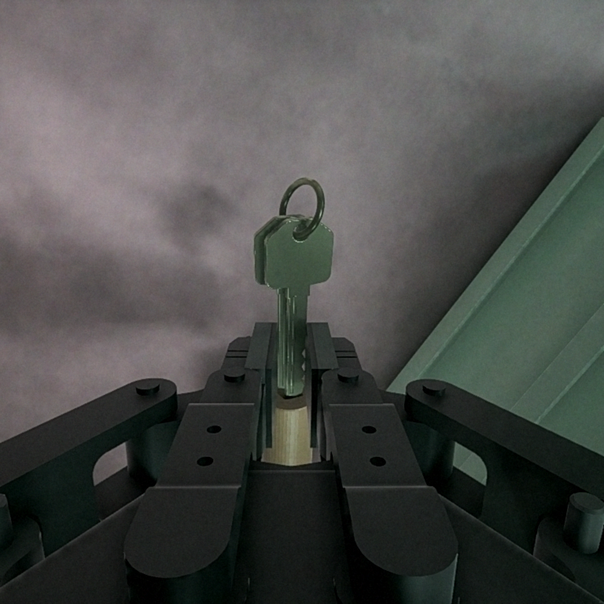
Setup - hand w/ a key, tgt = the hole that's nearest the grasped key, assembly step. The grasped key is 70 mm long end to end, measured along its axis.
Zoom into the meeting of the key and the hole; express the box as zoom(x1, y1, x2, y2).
zoom(200, 320, 350, 470)
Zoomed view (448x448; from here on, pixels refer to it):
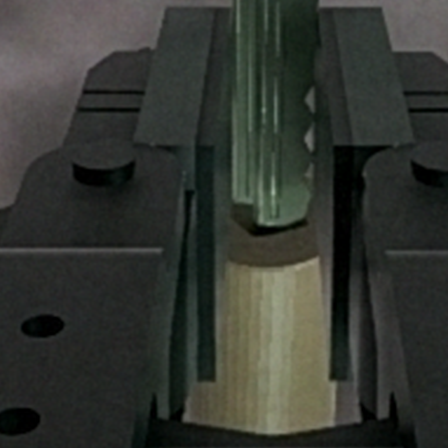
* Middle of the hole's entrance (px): (265, 215)
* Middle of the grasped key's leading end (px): (268, 212)
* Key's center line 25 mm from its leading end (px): (272, 18)
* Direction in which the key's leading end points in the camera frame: [-0.03, 0.88, 0.47]
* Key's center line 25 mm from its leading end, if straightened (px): (276, 16)

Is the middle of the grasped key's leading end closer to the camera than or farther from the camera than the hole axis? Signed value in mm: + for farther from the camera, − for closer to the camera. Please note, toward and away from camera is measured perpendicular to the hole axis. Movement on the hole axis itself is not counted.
-8
